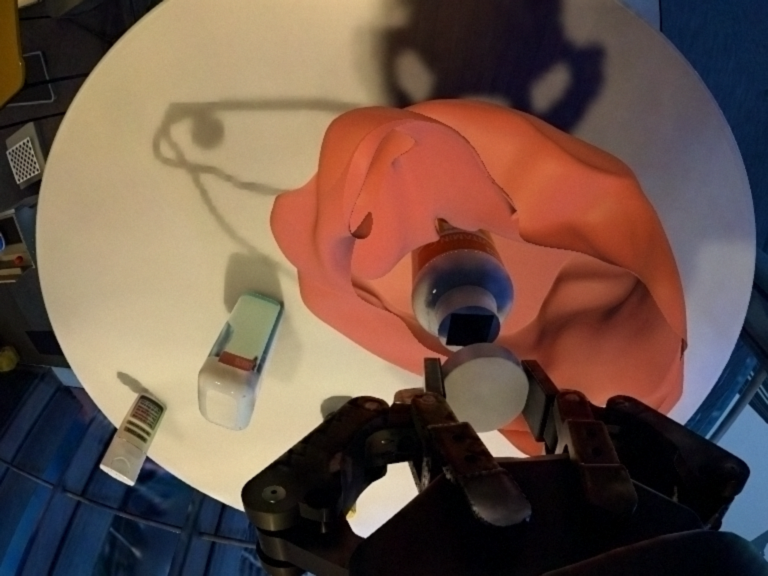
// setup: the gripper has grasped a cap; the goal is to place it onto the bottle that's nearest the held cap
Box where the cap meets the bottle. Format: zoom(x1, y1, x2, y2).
zoom(390, 290, 560, 460)
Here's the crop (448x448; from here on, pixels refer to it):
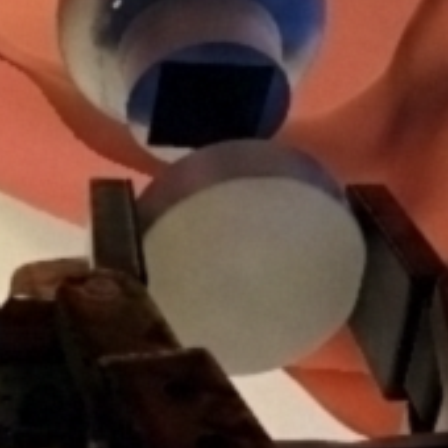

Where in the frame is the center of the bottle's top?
x=209, y=107

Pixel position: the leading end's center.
x=237, y=243

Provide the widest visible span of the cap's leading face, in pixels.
232 px

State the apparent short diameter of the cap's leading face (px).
191 px

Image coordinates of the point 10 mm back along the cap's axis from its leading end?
x=246, y=275

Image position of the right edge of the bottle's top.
x=291, y=89

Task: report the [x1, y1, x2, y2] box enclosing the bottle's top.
[126, 42, 291, 166]

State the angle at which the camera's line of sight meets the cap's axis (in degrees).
33°

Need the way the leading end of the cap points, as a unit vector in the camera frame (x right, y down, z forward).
[0.08, -0.30, 0.95]

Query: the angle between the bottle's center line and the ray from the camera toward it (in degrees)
43°

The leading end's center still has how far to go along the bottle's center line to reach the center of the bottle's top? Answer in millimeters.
27.7 mm

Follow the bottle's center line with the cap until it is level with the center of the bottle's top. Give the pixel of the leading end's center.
x=216, y=132

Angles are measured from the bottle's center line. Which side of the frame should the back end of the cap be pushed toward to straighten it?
Left

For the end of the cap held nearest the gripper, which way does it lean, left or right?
right

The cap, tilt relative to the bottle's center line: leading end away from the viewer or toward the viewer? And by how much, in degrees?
away, 18°

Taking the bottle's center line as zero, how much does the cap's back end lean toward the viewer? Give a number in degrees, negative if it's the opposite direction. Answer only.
+18

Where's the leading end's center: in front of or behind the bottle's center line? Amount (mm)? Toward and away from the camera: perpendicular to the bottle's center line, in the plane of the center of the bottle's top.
behind, 6.5 mm

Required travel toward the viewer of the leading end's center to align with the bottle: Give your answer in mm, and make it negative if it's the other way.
+6.5

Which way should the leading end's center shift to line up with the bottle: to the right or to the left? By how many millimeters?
left, 0.3 mm
